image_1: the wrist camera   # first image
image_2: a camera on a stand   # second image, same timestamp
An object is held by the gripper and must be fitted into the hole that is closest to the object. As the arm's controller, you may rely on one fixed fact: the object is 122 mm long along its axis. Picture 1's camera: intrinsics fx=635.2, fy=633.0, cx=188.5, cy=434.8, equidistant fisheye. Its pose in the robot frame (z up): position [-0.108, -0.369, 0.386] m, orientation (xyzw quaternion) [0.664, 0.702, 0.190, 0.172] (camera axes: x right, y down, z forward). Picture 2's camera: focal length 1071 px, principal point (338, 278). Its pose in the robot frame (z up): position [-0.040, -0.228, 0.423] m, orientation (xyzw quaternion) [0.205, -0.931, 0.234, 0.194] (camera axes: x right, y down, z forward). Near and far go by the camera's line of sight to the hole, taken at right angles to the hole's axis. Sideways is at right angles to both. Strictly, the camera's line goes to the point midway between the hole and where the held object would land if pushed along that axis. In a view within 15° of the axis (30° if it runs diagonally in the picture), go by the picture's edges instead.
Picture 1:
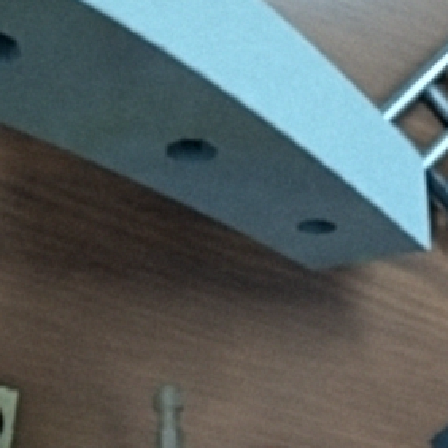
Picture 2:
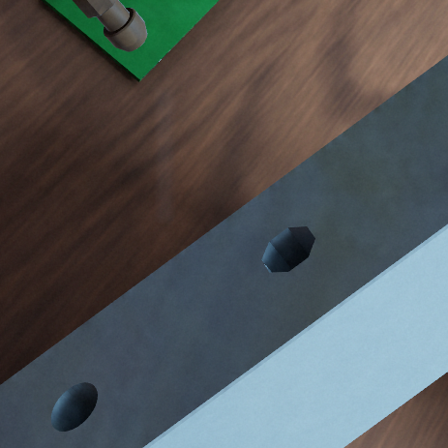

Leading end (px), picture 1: (168, 385)
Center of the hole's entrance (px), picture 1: (191, 151)
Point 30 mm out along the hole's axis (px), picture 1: (186, 250)
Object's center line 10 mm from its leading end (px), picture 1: (168, 425)
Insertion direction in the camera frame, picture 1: [0.04, -1.00, 0.07]
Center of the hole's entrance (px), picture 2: (288, 249)
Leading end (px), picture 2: (136, 42)
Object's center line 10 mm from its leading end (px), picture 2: (105, 6)
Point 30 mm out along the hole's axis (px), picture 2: (224, 168)
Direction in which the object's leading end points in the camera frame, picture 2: [0.48, 0.55, 0.69]
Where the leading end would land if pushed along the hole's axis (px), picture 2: (290, 239)
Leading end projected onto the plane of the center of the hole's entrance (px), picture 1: (180, 151)
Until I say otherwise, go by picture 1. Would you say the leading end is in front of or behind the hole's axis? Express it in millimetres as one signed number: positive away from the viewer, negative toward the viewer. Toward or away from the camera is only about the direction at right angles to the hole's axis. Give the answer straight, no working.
0.4
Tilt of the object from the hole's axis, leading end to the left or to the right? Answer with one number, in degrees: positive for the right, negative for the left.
-3
